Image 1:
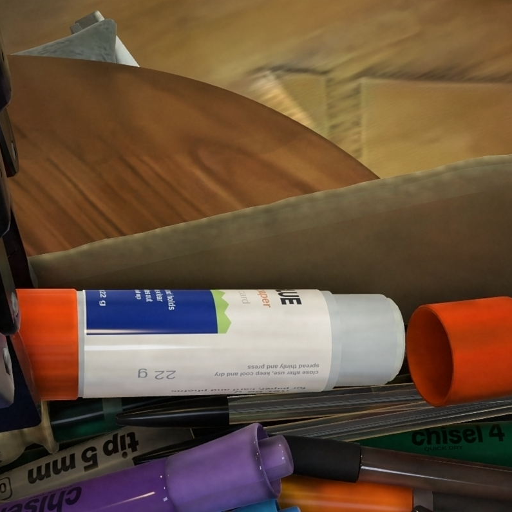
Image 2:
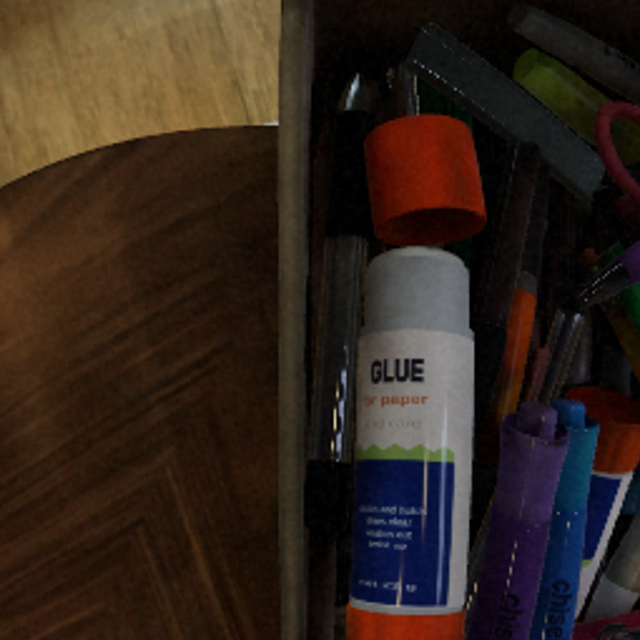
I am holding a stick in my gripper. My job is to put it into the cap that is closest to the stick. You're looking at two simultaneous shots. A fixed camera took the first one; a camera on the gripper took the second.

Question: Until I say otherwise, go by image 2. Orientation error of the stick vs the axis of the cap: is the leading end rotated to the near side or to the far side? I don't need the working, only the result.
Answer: Far side

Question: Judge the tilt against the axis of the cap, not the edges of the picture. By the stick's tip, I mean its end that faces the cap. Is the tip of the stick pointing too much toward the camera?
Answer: No
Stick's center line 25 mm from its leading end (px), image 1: [299, 339]
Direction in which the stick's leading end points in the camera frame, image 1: [0.96, 0.02, 0.26]
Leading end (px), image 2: [416, 261]
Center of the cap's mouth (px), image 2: [431, 228]
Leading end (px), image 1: [391, 339]
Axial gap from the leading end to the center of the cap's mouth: 9.6 mm
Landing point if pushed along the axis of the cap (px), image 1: [423, 335]
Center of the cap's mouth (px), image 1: [428, 356]

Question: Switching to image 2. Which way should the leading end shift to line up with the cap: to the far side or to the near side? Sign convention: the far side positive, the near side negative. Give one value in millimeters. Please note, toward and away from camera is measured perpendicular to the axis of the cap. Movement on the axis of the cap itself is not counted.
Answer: +3.4
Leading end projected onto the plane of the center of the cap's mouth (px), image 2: [411, 225]

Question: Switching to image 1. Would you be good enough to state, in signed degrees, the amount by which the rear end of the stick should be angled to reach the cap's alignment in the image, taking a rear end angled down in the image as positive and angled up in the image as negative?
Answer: +6.1°

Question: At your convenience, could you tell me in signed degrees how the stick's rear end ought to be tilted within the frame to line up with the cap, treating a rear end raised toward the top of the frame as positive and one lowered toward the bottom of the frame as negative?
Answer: -6.1°
